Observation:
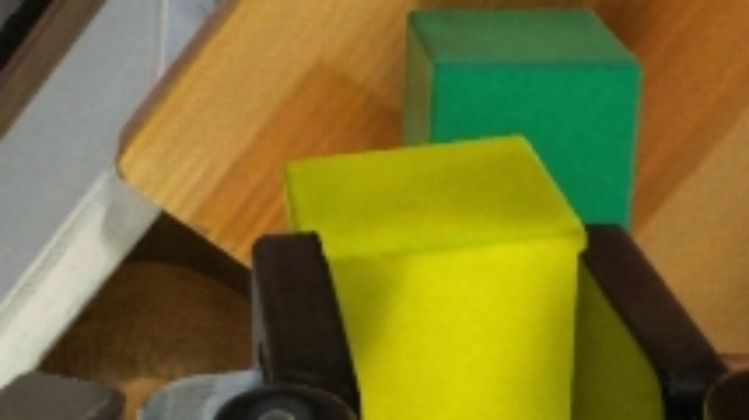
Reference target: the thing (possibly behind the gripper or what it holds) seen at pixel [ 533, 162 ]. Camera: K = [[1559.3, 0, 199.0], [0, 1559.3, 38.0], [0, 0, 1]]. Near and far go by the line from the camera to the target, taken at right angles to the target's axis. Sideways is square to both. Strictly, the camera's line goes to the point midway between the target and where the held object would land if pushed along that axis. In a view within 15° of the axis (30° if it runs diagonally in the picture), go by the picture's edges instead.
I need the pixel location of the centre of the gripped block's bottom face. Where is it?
[411, 257]
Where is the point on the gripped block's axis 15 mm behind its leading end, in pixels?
[431, 312]
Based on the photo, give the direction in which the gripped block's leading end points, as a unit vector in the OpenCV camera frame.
[-0.02, -0.28, 0.96]
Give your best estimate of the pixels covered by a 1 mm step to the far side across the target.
6.5
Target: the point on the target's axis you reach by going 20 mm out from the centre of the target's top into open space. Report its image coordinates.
[566, 218]
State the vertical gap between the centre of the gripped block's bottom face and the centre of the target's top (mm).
32.1 mm
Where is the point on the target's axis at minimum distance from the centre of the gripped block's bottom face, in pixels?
[590, 257]
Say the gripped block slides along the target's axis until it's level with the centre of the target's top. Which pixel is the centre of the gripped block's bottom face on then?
[379, 162]
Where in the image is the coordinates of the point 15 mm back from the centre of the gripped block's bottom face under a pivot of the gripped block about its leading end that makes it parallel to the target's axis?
[429, 313]
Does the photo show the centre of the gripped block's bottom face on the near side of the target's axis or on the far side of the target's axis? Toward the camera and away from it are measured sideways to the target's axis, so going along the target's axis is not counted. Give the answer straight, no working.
Near side
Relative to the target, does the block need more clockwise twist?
Yes.
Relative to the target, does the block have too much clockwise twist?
No.
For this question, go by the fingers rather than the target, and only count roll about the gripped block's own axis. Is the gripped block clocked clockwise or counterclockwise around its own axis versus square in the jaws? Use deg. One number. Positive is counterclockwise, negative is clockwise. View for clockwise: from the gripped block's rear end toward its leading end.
5
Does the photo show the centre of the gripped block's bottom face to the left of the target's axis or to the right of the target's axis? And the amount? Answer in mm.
Left, 19.6 mm
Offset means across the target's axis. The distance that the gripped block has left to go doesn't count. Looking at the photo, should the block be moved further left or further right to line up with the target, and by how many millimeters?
Further right, 19.6 mm
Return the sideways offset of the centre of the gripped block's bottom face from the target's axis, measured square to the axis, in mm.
21.8 mm
